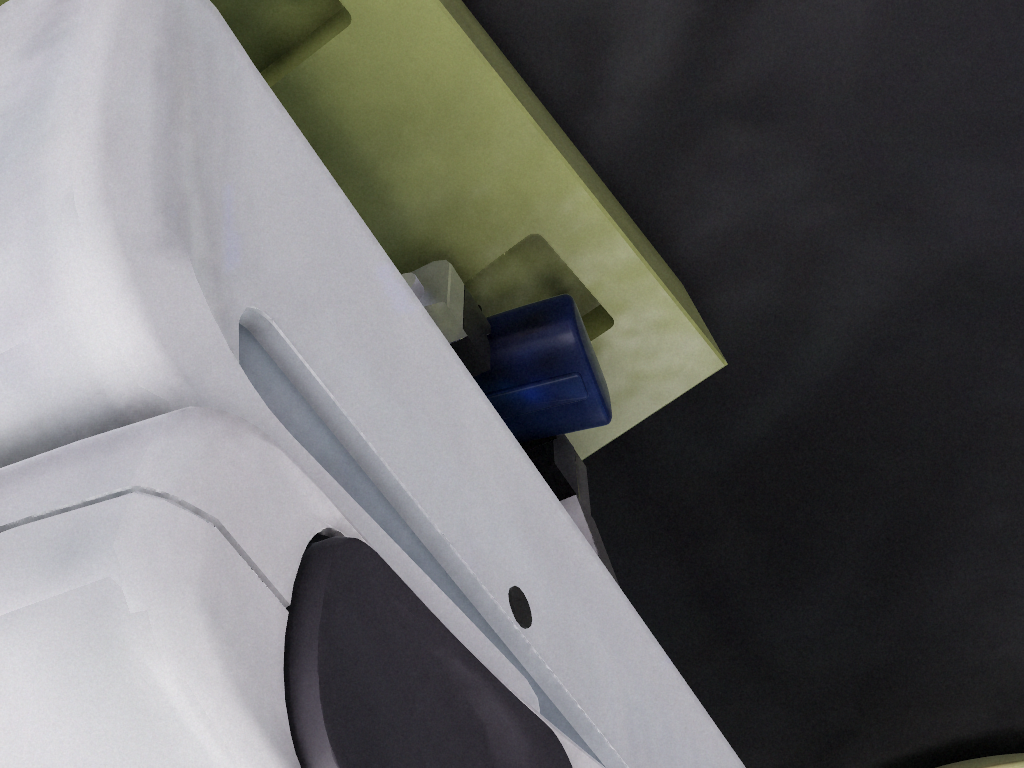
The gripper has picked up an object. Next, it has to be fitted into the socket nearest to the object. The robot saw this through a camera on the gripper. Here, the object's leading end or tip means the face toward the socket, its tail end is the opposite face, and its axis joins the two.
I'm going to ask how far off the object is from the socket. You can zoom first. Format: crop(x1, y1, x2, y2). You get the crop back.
crop(260, 80, 680, 500)
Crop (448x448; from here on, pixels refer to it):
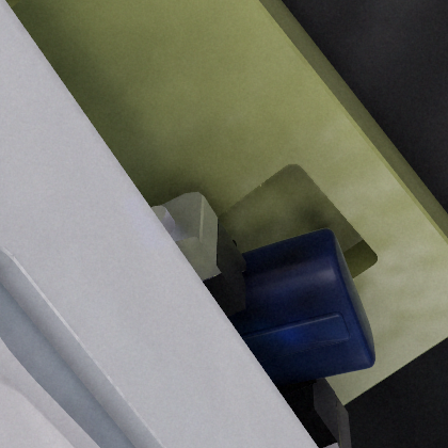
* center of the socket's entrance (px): [245, 277]
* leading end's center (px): [251, 301]
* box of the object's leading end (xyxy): [134, 227, 367, 369]
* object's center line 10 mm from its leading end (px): [249, 335]
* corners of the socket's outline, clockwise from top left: [106, 296], [294, 159], [381, 259], [202, 382]
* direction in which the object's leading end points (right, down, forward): [0.03, -0.60, 0.80]
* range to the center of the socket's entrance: 22.6 cm
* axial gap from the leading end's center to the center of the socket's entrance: 6.9 mm
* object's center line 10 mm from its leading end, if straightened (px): [262, 336]
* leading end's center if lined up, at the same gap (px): [253, 300]
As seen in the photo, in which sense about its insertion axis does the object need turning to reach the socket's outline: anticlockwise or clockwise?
anticlockwise
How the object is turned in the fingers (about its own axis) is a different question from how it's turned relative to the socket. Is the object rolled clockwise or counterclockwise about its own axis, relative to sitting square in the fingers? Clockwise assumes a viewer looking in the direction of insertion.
clockwise
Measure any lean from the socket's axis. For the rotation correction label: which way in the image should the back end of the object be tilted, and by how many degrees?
Right, 12.6°
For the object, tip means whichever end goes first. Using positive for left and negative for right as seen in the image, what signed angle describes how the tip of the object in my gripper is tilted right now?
-12.6°
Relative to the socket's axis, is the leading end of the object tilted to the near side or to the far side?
far side
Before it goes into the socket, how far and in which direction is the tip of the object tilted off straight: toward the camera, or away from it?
5.1° away from the camera
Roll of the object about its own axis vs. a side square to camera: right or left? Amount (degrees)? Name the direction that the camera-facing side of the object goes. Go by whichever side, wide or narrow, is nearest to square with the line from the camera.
left, 23.6 deg
